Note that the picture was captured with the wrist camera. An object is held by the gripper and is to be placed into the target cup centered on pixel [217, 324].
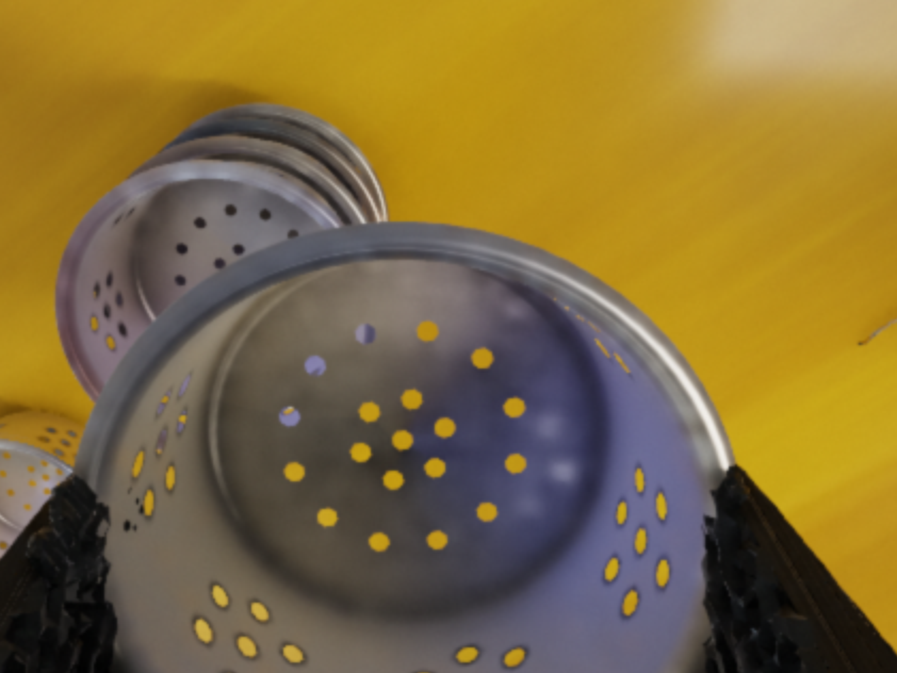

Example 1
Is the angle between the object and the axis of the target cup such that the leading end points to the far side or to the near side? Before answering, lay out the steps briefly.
If it were straight, the object would be seen about 30° from end-on
It's seen about 22° from end-on
Its rear end leans 30 - 22 = 8° to the near side, so its leading end points to the far side
=> far side

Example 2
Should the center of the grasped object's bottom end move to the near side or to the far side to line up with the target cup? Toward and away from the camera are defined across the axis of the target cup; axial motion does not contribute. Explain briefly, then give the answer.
Leading end at (402, 438), target cup at (217, 324)
Gap along the axis ≈ 69.3 mm
Pushed straight in, it lands at (405, 279)
Its miss has a component of 95.4 px to the near side
Scale that way ≈ 4.18 px/mm
Offset = 95.4 / 4.18 = 22.8 mm
=> far side

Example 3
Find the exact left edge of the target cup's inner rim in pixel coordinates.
(69, 283)

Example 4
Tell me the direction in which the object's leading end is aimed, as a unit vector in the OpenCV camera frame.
[0.05, -0.26, 0.96]

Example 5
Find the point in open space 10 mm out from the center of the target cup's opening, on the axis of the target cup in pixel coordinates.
(208, 342)

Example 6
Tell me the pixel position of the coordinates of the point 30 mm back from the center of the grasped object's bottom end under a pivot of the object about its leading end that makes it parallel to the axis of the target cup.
(400, 567)
